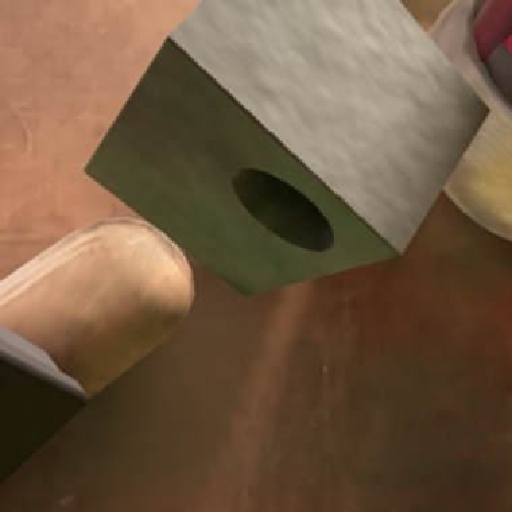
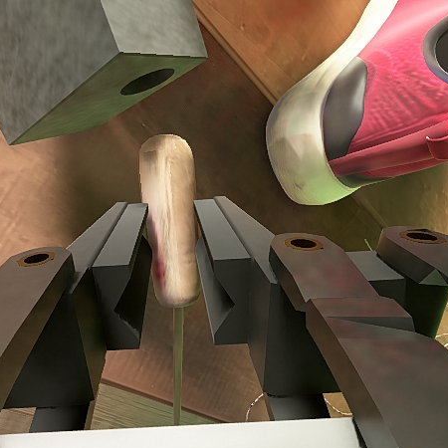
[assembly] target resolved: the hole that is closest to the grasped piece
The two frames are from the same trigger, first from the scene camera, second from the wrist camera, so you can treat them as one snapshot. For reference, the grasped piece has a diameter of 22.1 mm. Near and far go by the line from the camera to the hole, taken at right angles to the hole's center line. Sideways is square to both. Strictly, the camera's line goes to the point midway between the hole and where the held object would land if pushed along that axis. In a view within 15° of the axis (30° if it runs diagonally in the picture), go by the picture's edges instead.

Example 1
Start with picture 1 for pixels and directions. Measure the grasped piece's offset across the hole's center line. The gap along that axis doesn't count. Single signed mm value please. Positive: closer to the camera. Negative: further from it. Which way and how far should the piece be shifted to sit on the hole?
-10

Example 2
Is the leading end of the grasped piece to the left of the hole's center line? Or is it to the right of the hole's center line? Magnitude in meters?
0.012 m left

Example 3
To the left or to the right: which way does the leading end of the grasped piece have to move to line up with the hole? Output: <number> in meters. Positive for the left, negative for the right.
-0.012

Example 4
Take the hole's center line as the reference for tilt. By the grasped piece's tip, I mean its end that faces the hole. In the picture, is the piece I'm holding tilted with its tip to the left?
No

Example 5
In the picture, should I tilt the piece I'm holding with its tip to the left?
Yes

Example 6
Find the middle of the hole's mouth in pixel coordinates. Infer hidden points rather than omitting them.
[283, 212]

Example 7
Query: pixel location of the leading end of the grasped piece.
[173, 247]

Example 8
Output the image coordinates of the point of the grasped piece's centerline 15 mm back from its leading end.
[99, 302]

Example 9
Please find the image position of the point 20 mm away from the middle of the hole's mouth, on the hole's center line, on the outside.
[227, 287]

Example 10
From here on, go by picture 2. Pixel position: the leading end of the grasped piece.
[163, 135]

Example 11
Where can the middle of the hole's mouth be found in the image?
[147, 82]

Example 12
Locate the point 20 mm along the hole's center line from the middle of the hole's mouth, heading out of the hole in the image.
[164, 130]

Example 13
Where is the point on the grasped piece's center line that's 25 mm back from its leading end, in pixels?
[169, 200]

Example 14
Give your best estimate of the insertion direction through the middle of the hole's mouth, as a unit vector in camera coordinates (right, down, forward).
[-0.35, -0.90, -0.27]

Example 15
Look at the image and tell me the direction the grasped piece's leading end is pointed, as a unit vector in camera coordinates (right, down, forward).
[-0.09, -0.97, -0.21]

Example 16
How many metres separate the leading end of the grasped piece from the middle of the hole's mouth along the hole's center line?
0.023 m

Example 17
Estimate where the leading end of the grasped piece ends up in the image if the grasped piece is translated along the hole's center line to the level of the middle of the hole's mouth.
[140, 73]

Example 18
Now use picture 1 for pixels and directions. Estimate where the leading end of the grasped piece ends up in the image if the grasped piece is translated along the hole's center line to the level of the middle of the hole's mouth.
[247, 156]
